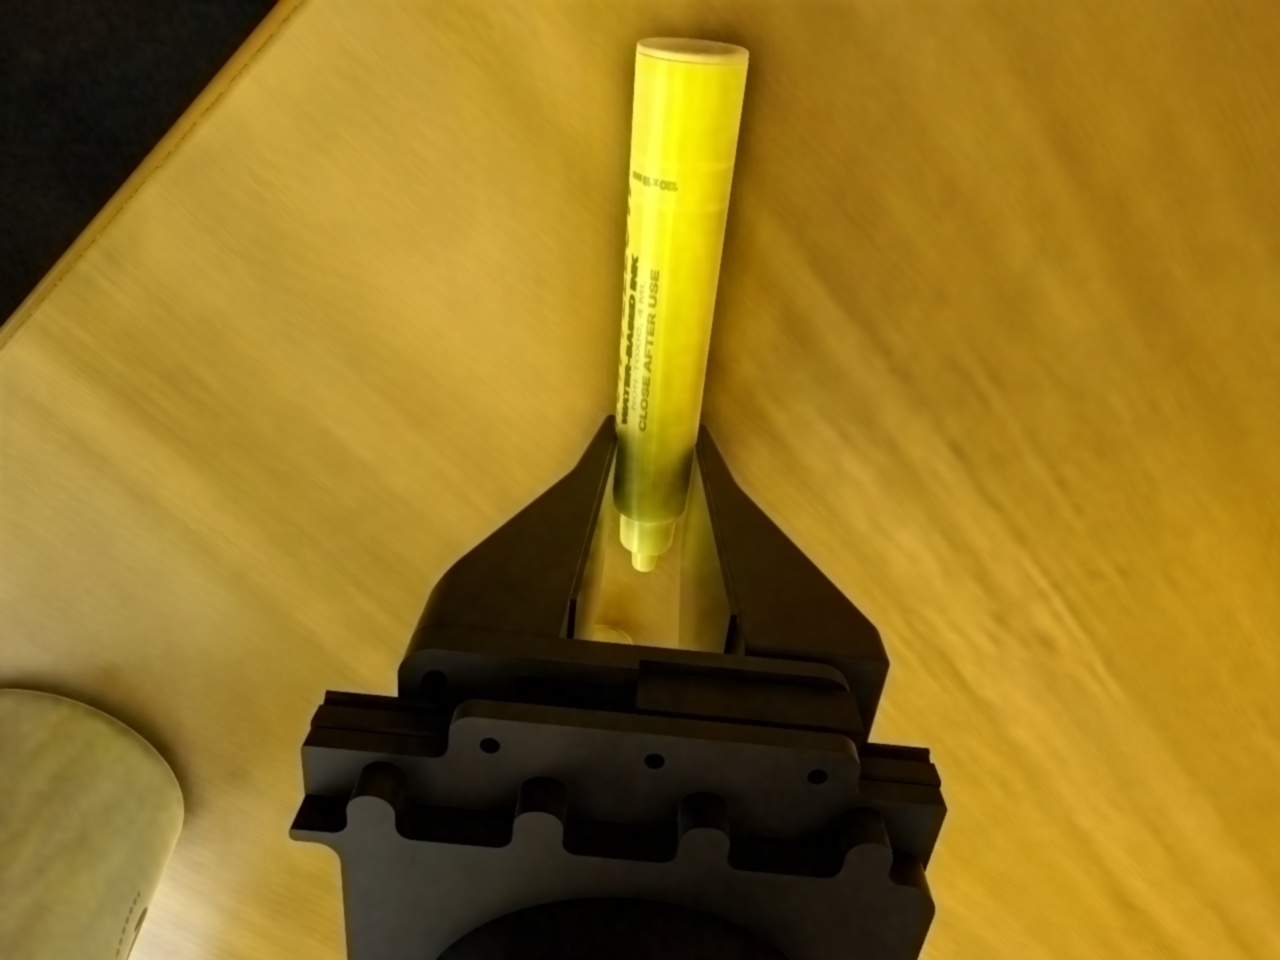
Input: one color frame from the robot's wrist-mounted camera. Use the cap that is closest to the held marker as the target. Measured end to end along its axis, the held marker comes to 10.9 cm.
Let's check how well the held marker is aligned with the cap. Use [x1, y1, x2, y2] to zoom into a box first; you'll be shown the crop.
[450, 360, 800, 710]
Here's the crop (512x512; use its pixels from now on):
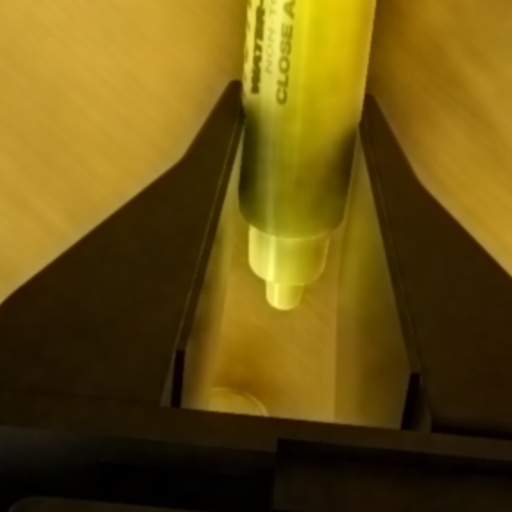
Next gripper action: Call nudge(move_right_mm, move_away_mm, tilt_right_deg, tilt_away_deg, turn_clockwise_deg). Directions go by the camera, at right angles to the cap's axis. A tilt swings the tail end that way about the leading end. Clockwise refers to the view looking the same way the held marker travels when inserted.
nudge(-7.8, 2.0, 1, 1, 0)
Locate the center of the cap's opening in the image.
(223, 417)
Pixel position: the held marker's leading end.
(282, 309)
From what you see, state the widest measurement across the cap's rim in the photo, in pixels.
75 px
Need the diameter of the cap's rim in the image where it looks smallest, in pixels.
52 px
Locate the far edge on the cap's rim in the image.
(226, 392)
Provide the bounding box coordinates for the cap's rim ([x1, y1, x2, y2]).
[185, 392, 260, 444]
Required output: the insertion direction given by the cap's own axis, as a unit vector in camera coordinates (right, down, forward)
[-0.09, 0.84, 0.53]
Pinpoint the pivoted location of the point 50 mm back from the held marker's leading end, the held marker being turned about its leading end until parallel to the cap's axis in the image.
(314, 19)
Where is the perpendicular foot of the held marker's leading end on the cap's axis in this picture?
(233, 296)
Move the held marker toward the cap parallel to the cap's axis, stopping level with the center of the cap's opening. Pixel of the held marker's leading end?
(268, 430)
